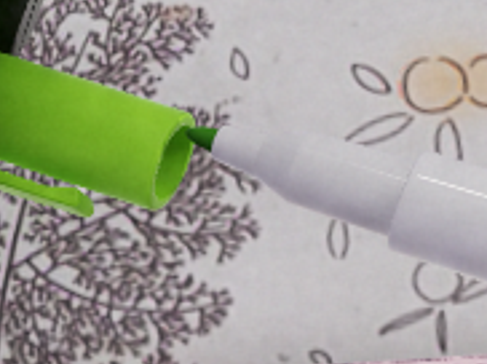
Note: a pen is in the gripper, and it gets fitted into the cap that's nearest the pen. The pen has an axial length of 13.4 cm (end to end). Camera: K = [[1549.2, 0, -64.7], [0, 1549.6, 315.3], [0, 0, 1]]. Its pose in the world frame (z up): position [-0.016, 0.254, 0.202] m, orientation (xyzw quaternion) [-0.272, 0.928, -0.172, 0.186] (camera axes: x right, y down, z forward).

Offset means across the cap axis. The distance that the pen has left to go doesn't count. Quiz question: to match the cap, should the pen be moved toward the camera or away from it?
Away from it

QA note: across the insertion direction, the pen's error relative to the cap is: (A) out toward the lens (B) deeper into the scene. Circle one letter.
A

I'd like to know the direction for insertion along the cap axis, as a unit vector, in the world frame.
[0.99, 0.12, 0.00]

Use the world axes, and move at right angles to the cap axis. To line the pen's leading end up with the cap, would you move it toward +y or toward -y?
+y

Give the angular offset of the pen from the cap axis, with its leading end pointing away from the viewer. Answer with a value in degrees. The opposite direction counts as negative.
0

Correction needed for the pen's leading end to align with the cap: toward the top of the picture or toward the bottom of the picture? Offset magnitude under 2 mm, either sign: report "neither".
Down

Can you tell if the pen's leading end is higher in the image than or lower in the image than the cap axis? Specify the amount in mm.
3.5 mm higher

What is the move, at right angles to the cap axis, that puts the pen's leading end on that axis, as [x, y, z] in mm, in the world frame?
[-0.1, 0.8, -6.2]

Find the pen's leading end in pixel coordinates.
(186, 131)

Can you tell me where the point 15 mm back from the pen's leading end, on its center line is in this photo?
(323, 174)

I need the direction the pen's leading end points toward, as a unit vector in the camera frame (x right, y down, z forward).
[-0.85, -0.33, 0.40]

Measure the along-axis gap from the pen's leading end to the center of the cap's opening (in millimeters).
2.0

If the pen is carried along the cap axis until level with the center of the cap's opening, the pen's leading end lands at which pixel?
(168, 126)

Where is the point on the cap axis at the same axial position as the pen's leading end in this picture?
(189, 168)
